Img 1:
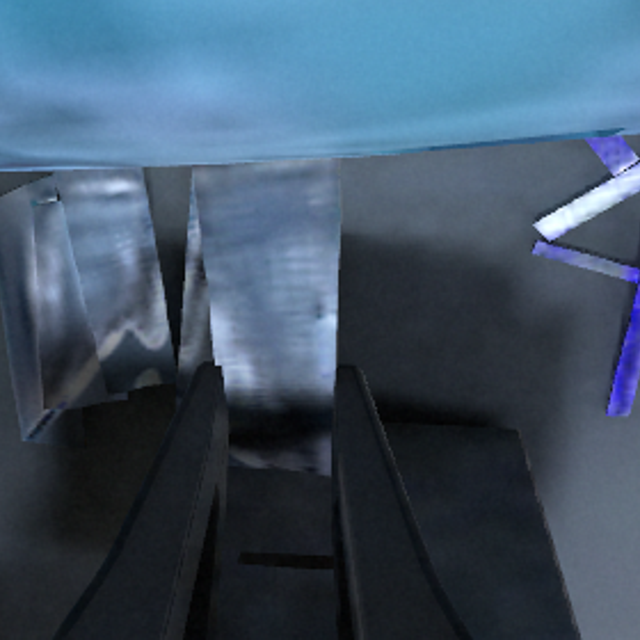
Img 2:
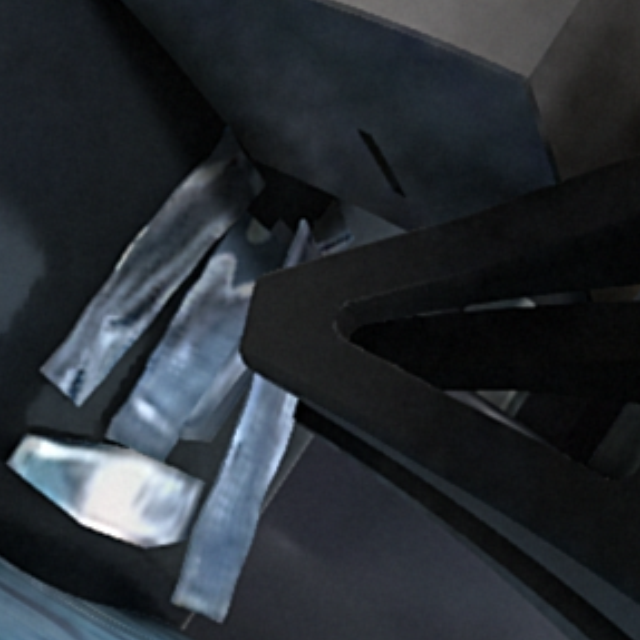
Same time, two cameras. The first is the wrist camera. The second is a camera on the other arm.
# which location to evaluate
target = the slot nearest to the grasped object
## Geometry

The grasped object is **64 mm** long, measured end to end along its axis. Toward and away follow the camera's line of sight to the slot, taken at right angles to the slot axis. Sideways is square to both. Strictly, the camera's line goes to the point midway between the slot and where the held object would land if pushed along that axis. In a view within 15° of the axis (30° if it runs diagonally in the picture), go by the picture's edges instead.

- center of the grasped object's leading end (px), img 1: (280,470)
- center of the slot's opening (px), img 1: (292,561)
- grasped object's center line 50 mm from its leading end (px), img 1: (269,242)
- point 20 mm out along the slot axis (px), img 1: (290,468)
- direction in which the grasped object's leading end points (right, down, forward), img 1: [0.06, 0.75, 0.66]
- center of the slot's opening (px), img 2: (383,164)
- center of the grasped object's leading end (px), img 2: (321,247)
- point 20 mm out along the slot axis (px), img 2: (319,258)
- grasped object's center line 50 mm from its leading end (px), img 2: (226,534)
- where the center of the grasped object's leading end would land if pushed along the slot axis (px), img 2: (377,166)
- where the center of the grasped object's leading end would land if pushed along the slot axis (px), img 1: (282,551)

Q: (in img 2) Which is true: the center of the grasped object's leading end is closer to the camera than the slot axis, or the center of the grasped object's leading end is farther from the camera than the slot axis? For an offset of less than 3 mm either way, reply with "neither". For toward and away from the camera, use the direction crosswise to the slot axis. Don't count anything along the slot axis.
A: neither

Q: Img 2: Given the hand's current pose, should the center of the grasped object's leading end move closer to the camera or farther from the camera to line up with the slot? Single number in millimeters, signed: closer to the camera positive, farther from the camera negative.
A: 2.3

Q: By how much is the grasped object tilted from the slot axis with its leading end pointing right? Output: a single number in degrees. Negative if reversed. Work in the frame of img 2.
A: -14

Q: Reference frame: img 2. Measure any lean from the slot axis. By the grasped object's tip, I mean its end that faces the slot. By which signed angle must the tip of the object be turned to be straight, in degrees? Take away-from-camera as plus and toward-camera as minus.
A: -9°

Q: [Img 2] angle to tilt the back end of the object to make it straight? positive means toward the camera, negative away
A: -9°

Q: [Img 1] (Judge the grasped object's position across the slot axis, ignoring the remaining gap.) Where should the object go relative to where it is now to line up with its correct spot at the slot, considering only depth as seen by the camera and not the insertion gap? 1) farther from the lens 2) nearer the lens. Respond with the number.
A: 2

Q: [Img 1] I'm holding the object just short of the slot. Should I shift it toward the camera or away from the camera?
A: I should shift it toward the camera.
